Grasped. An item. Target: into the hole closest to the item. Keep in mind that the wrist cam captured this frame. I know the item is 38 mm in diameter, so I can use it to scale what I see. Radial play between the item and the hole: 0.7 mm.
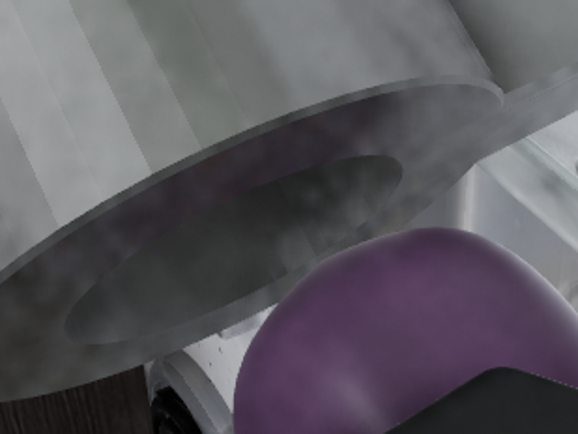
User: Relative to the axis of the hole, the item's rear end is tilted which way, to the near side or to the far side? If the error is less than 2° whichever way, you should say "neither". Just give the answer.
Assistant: neither
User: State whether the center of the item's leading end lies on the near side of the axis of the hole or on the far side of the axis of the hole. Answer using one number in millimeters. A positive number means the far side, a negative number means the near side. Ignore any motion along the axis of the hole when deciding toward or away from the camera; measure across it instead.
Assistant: -2.9
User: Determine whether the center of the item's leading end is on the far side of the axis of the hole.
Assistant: no
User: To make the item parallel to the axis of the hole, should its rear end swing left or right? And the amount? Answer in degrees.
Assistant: 5° left
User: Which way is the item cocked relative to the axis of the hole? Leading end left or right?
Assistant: left
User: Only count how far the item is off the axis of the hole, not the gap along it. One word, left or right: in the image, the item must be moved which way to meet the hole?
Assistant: left
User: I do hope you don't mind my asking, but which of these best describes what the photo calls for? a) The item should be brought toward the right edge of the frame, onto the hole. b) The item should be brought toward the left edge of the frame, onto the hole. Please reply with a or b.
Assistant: b
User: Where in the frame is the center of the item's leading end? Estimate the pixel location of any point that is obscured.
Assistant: [325, 258]
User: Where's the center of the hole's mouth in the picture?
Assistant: [242, 253]
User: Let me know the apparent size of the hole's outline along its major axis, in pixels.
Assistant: 376
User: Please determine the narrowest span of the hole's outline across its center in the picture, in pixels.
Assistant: 94
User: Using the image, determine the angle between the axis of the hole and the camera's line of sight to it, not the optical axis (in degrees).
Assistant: 75
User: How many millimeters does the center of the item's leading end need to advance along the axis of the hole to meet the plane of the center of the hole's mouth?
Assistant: 5.4 mm
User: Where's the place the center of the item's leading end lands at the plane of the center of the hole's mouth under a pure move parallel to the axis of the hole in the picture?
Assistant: [302, 214]
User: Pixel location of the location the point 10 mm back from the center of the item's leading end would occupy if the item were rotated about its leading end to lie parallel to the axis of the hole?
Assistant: [368, 341]
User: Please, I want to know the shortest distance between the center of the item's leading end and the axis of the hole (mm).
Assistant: 8.0
